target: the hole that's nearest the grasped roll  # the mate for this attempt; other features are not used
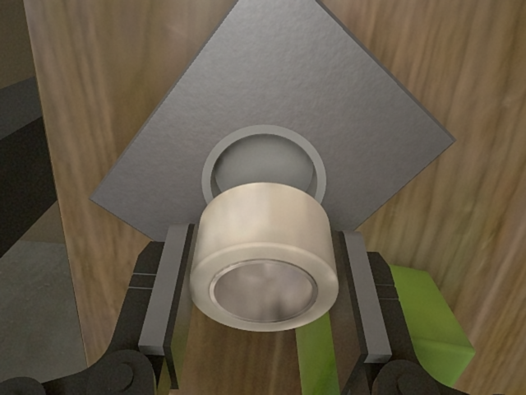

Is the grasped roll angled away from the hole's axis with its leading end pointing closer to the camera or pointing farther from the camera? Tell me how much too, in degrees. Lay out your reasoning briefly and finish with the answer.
If it were straight, the grasped roll would be seen about 32° from end-on
It's seen about 47° from end-on
Its tail end leans 47 - 32 = 15° farther from the camera, so its leading end points closer to the camera
Final answer: 15 degrees closer
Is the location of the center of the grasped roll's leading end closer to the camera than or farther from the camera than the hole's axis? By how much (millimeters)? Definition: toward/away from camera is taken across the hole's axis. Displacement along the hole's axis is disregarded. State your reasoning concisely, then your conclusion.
Leading end at (264, 230), hole at (263, 185)
Gap along the axis ≈ 33.4 mm
Pushed straight in, it lands at (263, 183)
Its miss has a component of 1.5 px closer to the camera
Scale that way ≈ 2.36 px/mm
Offset = 1.5 / 2.36 = 0.6 mm
Final answer: 0.6 mm closer
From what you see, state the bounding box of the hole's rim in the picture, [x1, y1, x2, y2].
[210, 134, 317, 230]
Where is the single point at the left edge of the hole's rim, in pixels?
(210, 186)
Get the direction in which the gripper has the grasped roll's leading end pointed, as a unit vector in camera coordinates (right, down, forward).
[0.01, -0.67, 0.74]
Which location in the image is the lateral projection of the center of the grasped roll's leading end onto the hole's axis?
(265, 232)
